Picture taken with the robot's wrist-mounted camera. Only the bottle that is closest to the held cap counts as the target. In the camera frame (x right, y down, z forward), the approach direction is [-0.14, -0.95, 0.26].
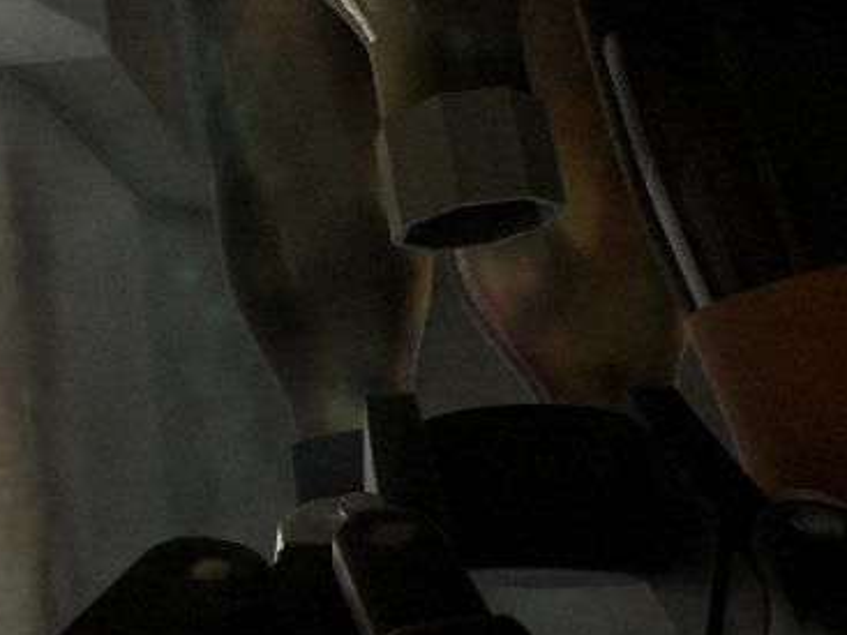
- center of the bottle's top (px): (476, 227)
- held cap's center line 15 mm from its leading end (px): (534, 540)
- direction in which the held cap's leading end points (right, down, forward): [0.03, -0.94, 0.34]
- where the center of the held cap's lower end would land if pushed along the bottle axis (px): (486, 218)

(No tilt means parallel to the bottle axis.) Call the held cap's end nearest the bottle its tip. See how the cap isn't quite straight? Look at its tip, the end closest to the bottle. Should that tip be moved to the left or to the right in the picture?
Left

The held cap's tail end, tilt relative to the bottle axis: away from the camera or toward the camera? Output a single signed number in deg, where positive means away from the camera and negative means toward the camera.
-7

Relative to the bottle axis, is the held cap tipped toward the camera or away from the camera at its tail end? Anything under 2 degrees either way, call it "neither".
toward

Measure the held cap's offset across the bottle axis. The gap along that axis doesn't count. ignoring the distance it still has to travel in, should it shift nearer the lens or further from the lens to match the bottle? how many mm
further from the lens, 3.7 mm

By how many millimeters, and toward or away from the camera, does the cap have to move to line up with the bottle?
3.7 mm away from the camera.
